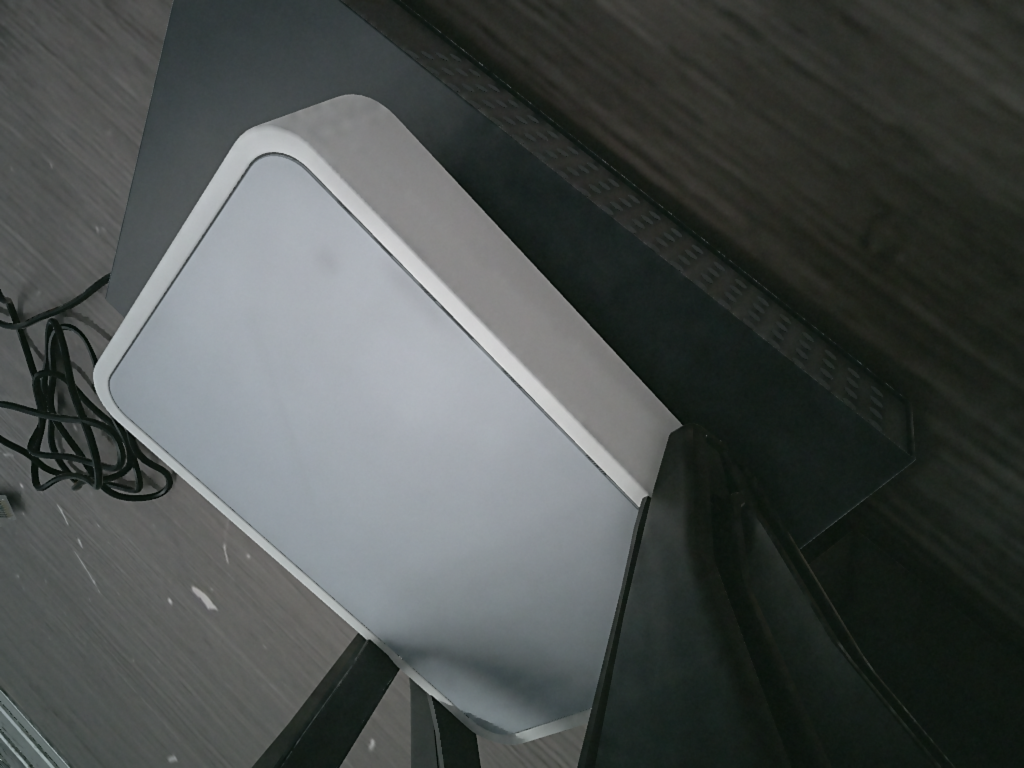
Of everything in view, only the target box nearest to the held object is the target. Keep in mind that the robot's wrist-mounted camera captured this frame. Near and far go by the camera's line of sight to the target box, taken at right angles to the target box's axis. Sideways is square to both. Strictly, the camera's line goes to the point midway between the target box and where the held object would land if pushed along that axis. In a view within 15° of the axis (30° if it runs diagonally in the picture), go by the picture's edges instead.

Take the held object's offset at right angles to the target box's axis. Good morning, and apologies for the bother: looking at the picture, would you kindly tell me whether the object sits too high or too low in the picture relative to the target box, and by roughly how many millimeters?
Too low, by 18.2 mm

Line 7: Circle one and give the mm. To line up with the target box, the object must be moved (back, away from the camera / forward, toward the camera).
Back, away from the camera, 12.9 mm

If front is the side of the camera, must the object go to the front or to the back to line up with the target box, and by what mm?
To the back, 12.9 mm.

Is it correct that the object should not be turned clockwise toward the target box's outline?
Yes

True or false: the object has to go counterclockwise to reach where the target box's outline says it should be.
True.

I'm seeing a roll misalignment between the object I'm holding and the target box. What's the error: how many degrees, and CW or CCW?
14° CW

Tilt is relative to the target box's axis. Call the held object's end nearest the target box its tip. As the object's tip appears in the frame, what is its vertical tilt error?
Tip tilted up

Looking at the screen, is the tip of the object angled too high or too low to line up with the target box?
Too high

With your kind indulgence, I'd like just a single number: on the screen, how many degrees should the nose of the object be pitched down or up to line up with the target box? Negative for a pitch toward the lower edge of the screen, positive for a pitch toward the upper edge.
-13°
